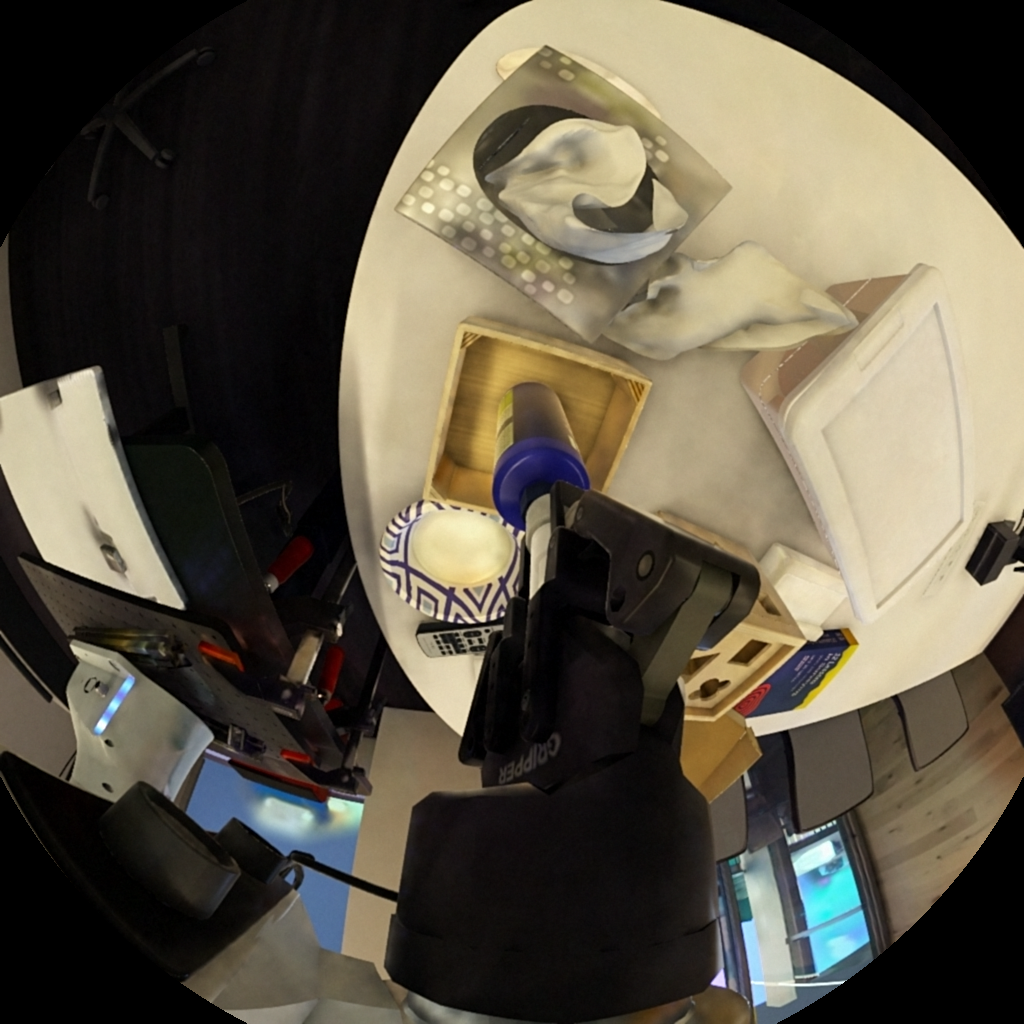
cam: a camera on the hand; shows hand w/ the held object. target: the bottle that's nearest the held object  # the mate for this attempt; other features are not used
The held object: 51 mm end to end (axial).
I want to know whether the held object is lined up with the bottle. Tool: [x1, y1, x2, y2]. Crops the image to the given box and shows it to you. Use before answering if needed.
[510, 470, 620, 580]
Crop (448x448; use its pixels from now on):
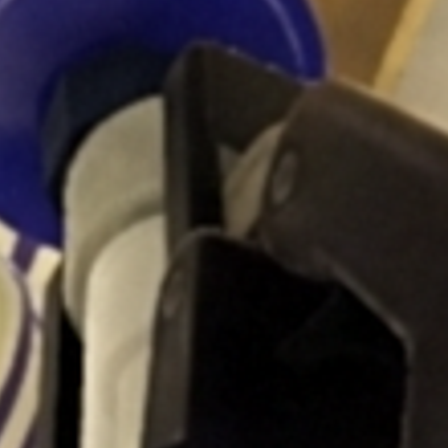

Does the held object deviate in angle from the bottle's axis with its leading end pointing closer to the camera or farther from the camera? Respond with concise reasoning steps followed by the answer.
If it were straight, the held object would be seen about 34° from end-on
It's seen about 37° from end-on
Its back end leans 37 - 34 = 3° farther from the camera, so its leading end points closer to the camera
Final answer: Closer

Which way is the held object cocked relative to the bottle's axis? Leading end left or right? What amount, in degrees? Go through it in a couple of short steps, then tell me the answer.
Leading end at (189,194)
10 mm back along its center line: (192,250)
If it were straight, that would be at (198,245)
The difference has a component of 6.9 px left
At about 9.26 px/mm, that's 6.9 / 9.26 = 0.7 mm
Its back end leans asin(0.7 / 10) = 4° that way, so its leading end points right
Final answer: 4 deg right
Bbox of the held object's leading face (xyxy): [66, 92, 311, 288]
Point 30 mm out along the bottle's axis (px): (162,348)
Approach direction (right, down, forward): [0.00, -0.54, 0.84]
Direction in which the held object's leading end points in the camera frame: [0.06, -0.59, 0.80]
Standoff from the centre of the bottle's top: 3.5 mm
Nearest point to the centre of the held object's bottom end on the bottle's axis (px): (143,201)
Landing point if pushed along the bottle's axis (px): (186,178)
